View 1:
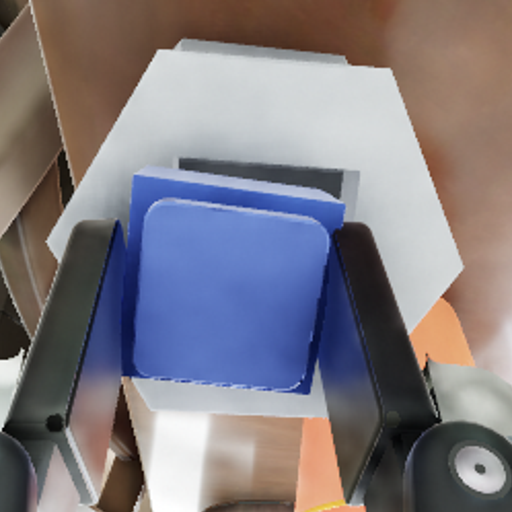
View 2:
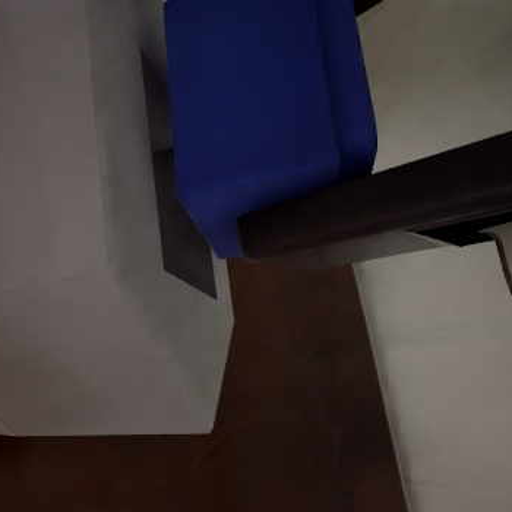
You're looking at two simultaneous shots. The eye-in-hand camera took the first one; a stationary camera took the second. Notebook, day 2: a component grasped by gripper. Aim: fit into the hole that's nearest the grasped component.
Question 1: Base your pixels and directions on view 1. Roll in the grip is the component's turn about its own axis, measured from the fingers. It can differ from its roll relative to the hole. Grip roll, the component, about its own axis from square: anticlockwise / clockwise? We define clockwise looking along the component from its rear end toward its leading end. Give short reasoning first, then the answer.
Across its leading end, its midline runs from [138, 252] to [306, 273]
Square in the fingers, that would run from [138, 261] to [308, 264]
So it's rolled about 6° clockwise
Answer: Clockwise
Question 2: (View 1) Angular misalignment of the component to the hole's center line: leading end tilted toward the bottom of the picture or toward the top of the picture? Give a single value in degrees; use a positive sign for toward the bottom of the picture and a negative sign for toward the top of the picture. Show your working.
Leading end at [224, 263]
20 mm back along its center line: [227, 294]
If it were straight, that would be at [224, 298]
The difference has a component of 3.9 px toward the top of the picture
At about 6.26 px/mm, that's 3.9 / 6.26 = 0.6 mm
Its rear end leans asin(0.6 / 20) = 2° that way, so its leading end points toward the bottom of the picture
Answer: 2
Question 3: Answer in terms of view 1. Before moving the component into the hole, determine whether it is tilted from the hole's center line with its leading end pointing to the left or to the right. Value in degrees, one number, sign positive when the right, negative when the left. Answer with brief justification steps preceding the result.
Leading end at [224, 263]
20 mm back along its center line: [227, 294]
If it were straight, that would be at [224, 298]
The difference has a component of 3.7 px to the right
At about 6.62 px/mm, that's 3.7 / 6.62 = 0.6 mm
Its rear end leans asin(0.6 / 20) = 2° that way, so its leading end points to the left
Answer: -2
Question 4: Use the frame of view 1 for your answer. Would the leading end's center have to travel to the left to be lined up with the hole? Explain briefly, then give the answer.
Leading end at [224, 263], hole at [259, 255]
Gap along the axis ≈ 2.8 mm
Pushed straight in, it lands at [224, 259]
Its miss has a component of 35.8 px to the left
Scale that way ≈ 5.24 px/mm
Offset = 35.8 / 5.24 = 6.8 mm
Answer: No
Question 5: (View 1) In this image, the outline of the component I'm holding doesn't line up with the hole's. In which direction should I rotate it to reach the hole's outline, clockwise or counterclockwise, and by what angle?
Counterclockwise, 4°.
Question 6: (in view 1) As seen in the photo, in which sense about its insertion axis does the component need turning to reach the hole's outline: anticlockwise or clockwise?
anticlockwise
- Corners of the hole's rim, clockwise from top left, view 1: [172, 156], [360, 170], [337, 343], [166, 334]
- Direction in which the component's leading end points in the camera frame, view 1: [-0.07, -0.28, 0.96]
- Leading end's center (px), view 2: [193, 146]
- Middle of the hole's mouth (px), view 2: [184, 190]
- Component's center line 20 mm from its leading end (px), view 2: [326, 113]
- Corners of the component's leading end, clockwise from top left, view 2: [161, 0], [204, 114], [218, 260], [176, 197]
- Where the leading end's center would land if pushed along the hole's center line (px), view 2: [177, 151]
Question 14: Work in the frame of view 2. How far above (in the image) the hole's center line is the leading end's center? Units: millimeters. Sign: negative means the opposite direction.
6.6
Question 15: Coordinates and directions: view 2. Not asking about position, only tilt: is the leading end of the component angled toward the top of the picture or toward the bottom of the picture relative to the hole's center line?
Up
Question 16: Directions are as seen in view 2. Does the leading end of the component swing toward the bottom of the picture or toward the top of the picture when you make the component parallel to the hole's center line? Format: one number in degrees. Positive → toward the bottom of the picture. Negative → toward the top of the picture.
2
